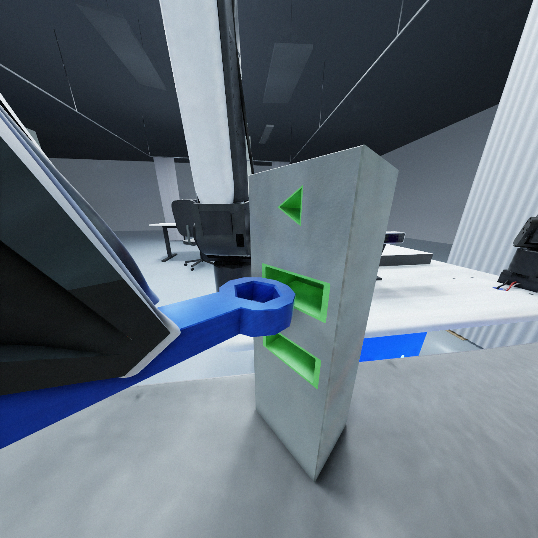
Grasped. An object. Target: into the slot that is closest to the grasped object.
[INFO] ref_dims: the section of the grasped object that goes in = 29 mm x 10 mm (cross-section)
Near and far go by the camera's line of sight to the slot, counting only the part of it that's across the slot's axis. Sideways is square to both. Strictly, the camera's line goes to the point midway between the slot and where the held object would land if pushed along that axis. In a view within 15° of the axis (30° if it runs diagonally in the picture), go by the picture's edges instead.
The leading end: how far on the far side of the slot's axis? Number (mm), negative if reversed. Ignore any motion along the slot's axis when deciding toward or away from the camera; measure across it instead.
0.2
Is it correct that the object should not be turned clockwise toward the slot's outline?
Yes
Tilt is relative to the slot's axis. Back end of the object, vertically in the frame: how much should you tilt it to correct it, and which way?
3°, down
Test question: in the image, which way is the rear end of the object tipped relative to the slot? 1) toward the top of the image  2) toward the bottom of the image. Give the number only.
1
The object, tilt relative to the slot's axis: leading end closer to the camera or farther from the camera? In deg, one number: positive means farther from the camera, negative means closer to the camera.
3
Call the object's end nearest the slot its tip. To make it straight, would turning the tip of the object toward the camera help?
Yes
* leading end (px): (281,292)
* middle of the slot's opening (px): (289,289)
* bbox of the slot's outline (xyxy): [265, 266, 323, 318]
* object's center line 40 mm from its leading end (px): (190,325)
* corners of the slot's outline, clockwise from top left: (265,266), (323,284), (320,318), (265,292)
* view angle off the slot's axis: 45 degrees
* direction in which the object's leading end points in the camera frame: [0.72, -0.14, 0.68]
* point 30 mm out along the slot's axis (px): (235,312)
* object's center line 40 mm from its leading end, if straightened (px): (191,332)
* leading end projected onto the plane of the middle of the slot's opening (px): (289,289)
